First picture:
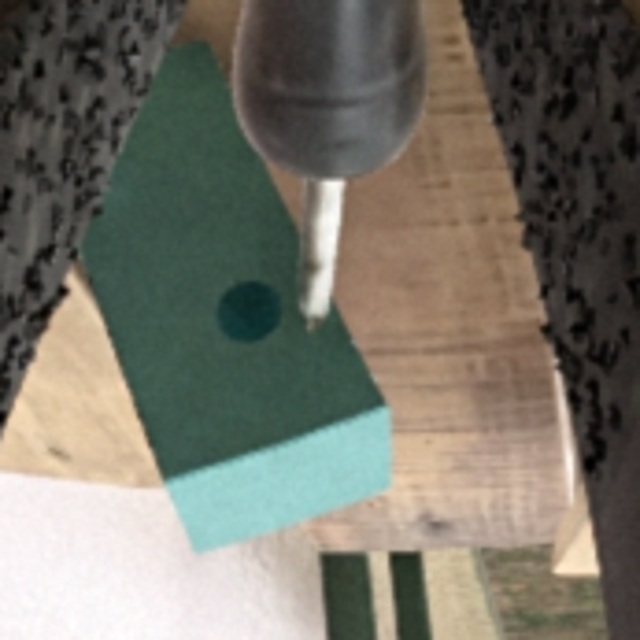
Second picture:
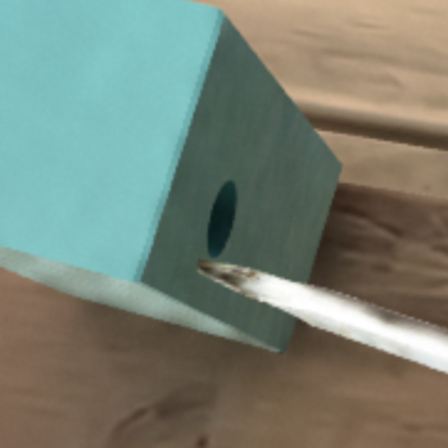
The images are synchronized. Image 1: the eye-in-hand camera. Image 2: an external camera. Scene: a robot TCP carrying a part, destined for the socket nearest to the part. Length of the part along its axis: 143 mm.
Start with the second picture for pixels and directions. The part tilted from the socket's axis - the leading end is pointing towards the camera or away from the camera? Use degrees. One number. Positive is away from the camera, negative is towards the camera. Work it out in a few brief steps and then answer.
If it were straight, the part would be seen about 73° from end-on
It's seen about 69° from end-on
Its rear end leans 73 - 69 = 4° towards the camera, so its leading end points away from the camera
So: 4

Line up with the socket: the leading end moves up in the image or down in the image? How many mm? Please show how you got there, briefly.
Leading end at [197, 265], socket at [222, 219]
Gap along the axis ≈ 0.8 mm
Pushed straight in, it lands at [191, 263]
Its miss has a component of 50.7 px down in the image
Scale that way ≈ 8.72 px/mm
Offset = 50.7 / 8.72 = 5.8 mm
So: up, 5.8 mm

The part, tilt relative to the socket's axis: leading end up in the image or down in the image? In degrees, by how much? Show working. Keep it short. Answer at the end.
Leading end at [197, 265]
20 mm back along its center line: [360, 322]
If it were straight, that would be at [366, 311]
The difference has a component of 12.5 px down in the image
At about 9.06 px/mm, that's 12.5 / 9.06 = 1.4 mm
Its rear end leans asin(1.4 / 20) = 4° that way, so its leading end points up in the image
So: up, 4°

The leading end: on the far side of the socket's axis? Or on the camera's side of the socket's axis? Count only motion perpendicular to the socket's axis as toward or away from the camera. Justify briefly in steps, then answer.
The second picture: leading end at [197, 265], socket at [222, 219]
The first picture: leading end at [311, 329], socket at [249, 311]
Let g be the gap along the axis, d the offset away from the second picture's camera, and s the offset downward in the second picture
s ≈ 5.8 mm
In the second picture it looks -1.3 mm out along the axis: 0.96 g + 0.29 d = -1.3
In the first picture it looks -4.0 mm out along the axis: 0.47 g + 0.85 d + 0.25 s = -4.0
Solving: g = 0.7 mm, d = -6.8 mm
So: camera's side
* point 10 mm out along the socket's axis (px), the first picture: [242, 278]
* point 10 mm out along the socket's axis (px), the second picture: [302, 241]
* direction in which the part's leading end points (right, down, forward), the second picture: [-0.93, -0.31, 0.18]
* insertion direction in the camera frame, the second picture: [-0.96, -0.25, 0.11]
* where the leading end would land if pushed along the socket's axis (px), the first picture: [312, 331]

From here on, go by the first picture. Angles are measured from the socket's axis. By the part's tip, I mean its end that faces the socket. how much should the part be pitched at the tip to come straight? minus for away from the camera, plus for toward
+2°
